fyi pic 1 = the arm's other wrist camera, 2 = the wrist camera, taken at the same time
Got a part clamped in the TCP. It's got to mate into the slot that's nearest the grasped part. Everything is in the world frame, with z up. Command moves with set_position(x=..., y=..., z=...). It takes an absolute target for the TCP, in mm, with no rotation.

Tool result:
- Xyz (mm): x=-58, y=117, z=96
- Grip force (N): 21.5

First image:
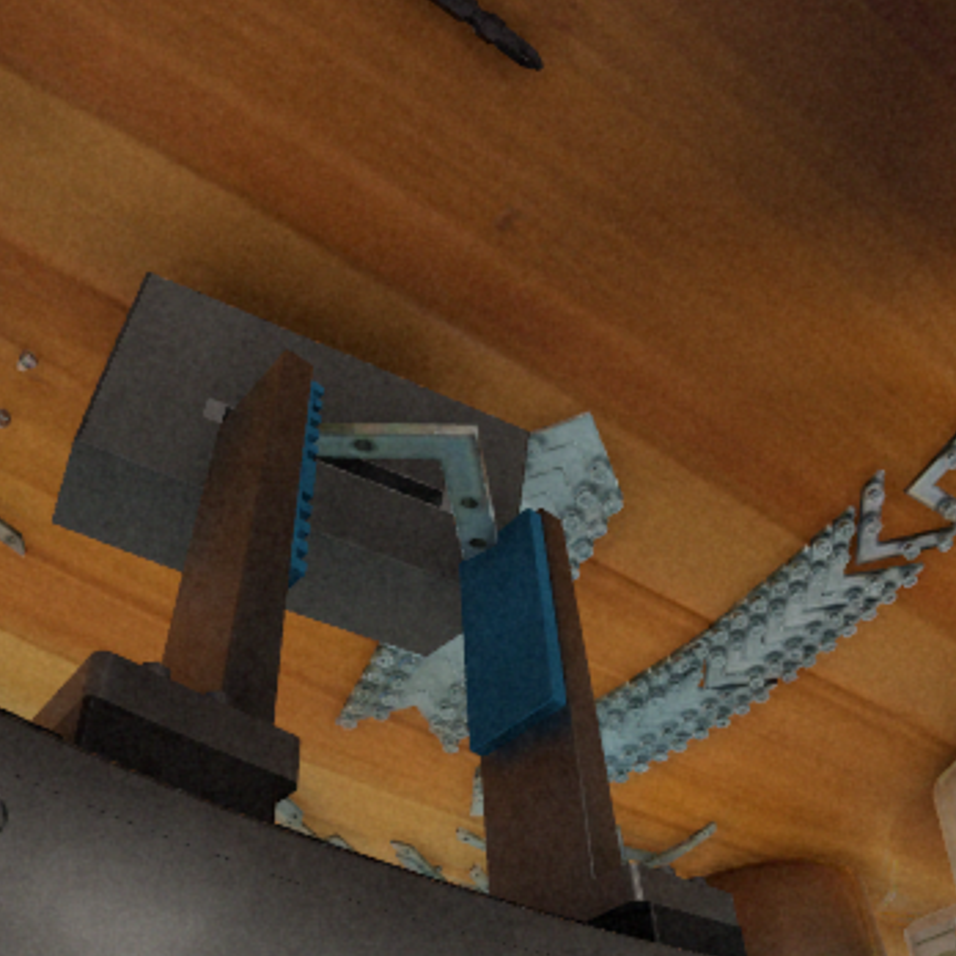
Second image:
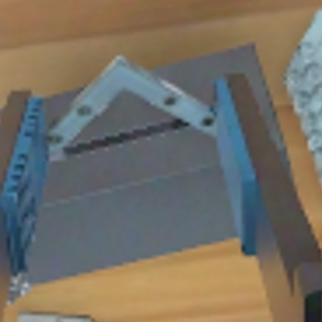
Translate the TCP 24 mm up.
set_position(x=-58, y=117, z=120)
